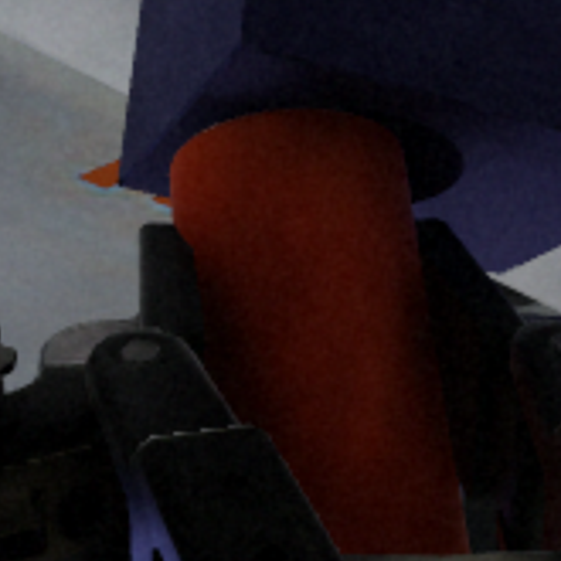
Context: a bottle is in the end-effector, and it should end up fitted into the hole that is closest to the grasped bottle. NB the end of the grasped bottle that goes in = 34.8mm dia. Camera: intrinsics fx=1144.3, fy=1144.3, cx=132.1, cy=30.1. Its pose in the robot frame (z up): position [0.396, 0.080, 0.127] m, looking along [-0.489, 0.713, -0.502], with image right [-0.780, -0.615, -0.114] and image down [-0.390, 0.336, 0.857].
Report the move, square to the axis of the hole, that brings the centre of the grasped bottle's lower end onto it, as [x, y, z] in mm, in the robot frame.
[-10.3, -1.2, 0.0]

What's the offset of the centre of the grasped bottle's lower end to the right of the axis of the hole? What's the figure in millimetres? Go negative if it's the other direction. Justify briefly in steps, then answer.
Leading end at (284, 158), hole at (338, 164)
Gap along the axis ≈ 2.5 mm
Pushed straight in, it lands at (285, 143)
Its miss has a component of 54.0 px left
Scale that way ≈ 6.62 px/mm
Offset = 54.0 / 6.62 = 8.2 mm
Answer: -8.2

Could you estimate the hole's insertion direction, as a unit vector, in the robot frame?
[0.00, 0.00, -1.00]

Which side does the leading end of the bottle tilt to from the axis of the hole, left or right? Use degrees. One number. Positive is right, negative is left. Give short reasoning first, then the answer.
Leading end at (284, 158)
50 mm back along its center line: (323, 515)
If it were straight, that would be at (265, 515)
The difference has a component of 57.4 px right
At about 7.95 px/mm, that's 57.4 / 7.95 = 7.2 mm
Its rear end leans asin(7.2 / 50) = 8° that way, so its leading end points left
Answer: -8

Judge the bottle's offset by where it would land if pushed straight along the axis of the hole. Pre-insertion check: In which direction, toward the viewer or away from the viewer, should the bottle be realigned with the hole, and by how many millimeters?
Away from the viewer, 6.4 mm

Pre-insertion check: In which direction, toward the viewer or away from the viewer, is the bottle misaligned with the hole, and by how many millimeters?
Toward the viewer, 6.4 mm

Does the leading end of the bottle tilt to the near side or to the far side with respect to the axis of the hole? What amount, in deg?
1° to the far side
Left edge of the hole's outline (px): (217, 157)
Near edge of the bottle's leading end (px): (283, 104)
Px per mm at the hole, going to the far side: 2.7
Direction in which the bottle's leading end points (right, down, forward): [-0.03, -0.85, 0.53]
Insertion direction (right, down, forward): [0.11, -0.86, 0.50]
